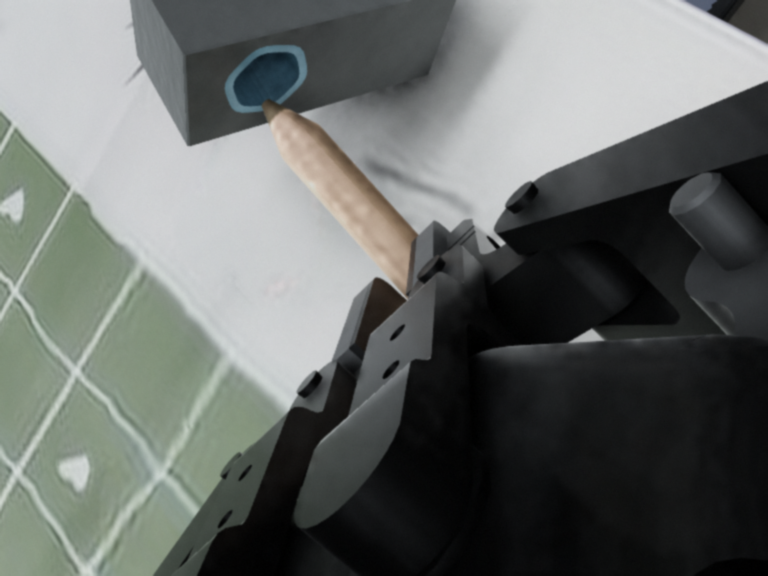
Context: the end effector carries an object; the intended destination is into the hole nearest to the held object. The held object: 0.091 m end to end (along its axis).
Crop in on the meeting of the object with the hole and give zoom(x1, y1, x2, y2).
zoom(140, 0, 390, 250)
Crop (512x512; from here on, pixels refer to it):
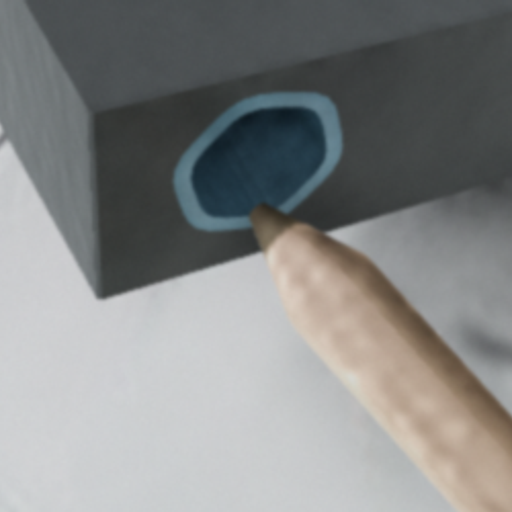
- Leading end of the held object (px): (257, 211)
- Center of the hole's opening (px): (260, 164)
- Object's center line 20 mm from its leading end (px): (371, 337)
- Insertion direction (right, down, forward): [-0.50, -0.81, 0.30]
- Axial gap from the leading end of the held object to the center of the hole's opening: 3.2 mm
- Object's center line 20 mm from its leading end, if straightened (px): (339, 342)
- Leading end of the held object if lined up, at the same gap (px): (273, 184)
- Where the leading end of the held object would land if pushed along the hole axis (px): (245, 191)
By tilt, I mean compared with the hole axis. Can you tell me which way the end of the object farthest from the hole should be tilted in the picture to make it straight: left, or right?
Left
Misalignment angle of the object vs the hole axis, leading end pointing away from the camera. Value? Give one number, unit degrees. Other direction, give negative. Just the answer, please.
-12
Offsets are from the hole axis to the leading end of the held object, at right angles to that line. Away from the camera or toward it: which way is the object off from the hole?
away
